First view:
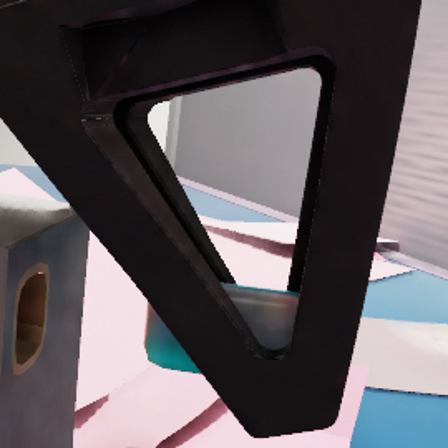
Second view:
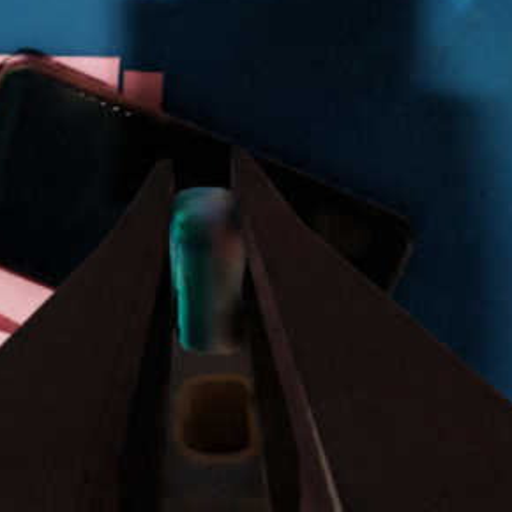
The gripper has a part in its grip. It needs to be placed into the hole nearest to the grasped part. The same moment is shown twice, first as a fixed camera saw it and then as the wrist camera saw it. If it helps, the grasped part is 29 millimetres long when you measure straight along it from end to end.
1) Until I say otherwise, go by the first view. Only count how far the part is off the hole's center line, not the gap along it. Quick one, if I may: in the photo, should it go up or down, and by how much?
Down, 3.4 mm

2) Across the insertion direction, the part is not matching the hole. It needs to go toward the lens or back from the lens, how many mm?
Back from the lens, 1.5 mm.

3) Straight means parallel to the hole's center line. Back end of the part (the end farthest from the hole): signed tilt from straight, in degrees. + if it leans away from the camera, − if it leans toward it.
-3°

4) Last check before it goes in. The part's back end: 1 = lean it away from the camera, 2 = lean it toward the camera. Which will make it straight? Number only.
1

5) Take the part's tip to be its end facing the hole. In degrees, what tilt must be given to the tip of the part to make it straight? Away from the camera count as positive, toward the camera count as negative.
-3°
